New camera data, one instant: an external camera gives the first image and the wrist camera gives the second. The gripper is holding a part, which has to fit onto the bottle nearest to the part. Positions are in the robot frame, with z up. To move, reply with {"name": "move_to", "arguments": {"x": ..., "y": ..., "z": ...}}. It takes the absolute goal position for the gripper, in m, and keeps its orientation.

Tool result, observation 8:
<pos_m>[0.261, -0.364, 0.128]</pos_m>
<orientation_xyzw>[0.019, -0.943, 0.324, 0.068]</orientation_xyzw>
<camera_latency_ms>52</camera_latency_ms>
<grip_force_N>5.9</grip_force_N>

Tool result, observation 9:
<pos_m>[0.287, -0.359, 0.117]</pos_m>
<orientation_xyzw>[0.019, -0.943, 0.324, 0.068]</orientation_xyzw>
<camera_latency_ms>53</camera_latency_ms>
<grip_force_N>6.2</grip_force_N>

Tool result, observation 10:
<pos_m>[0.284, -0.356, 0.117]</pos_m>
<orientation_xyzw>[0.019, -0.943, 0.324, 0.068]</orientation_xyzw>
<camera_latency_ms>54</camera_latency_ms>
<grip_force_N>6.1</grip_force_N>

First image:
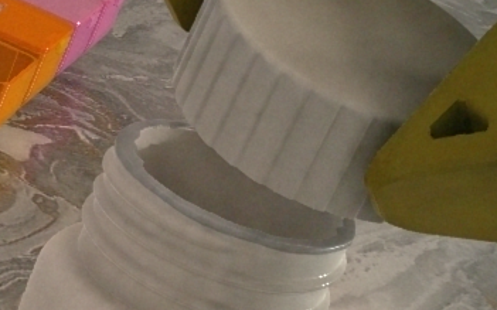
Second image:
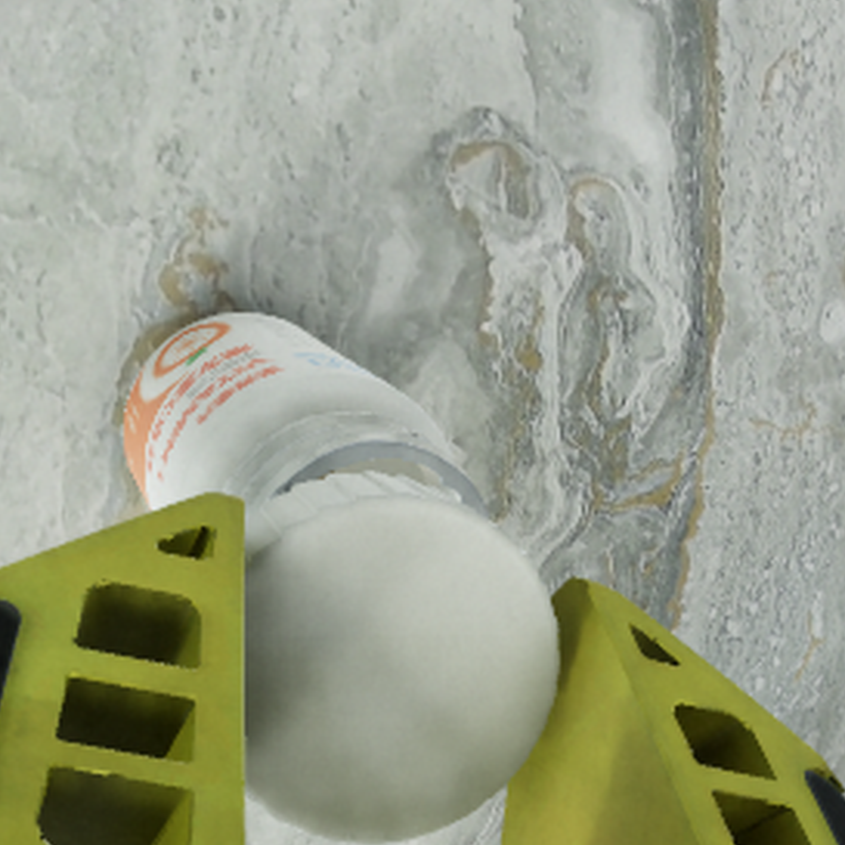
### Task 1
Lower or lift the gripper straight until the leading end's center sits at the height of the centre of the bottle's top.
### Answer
{"name": "move_to", "arguments": {"x": 0.284, "y": -0.356, "z": 0.106}}
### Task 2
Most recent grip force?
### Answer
6.1 N
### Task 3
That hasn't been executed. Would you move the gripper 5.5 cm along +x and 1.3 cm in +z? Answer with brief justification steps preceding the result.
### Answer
Now at [0.284, -0.356, 0.117]
Move by [0.055, 0.000, 0.013]
x: 0.284 + 0.055 = 0.339
y: -0.356 + 0.000 = -0.356
z: 0.117 + 0.013 = 0.130
Answer: {"name": "move_to", "arguments": {"x": 0.339, "y": -0.356, "z": 0.130}}
